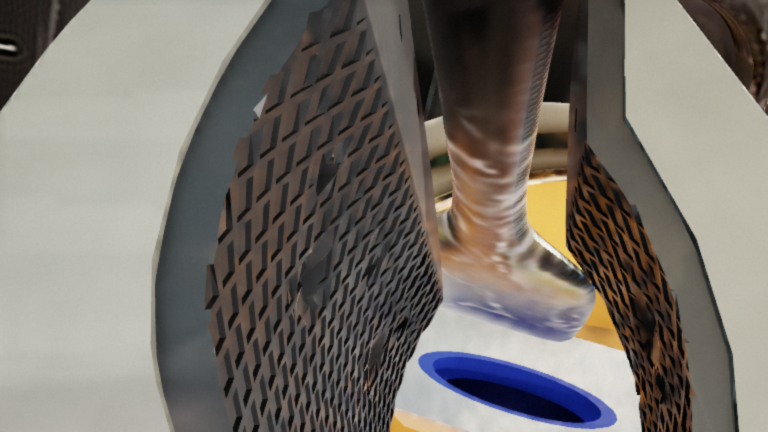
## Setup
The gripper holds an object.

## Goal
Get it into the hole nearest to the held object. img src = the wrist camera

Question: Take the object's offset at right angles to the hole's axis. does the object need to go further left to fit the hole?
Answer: no
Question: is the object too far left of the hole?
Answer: yes
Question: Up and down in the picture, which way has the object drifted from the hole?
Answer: Up
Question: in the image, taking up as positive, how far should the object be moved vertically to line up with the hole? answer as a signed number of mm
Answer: -10.7 mm
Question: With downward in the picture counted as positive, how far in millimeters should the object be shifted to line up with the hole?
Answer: +10.7 mm
